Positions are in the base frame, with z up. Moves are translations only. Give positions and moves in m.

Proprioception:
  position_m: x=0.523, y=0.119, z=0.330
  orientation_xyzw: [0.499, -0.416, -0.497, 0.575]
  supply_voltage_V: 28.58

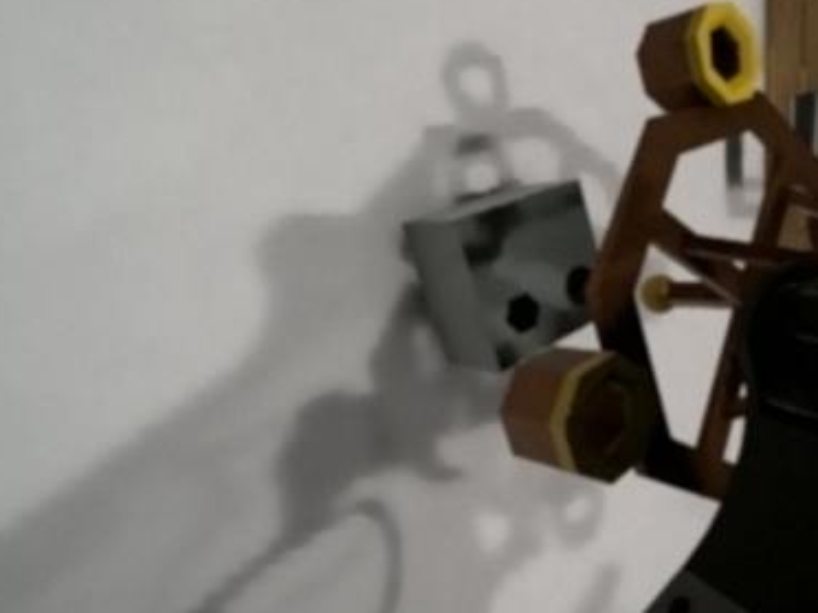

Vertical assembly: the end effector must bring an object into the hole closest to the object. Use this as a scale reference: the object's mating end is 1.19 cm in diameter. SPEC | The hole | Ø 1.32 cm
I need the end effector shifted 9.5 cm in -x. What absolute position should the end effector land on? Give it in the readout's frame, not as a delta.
x=0.428, y=0.119, z=0.330
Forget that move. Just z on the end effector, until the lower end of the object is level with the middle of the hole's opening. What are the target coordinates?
x=0.523, y=0.119, z=0.303
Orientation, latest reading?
[0.499, -0.416, -0.497, 0.575]
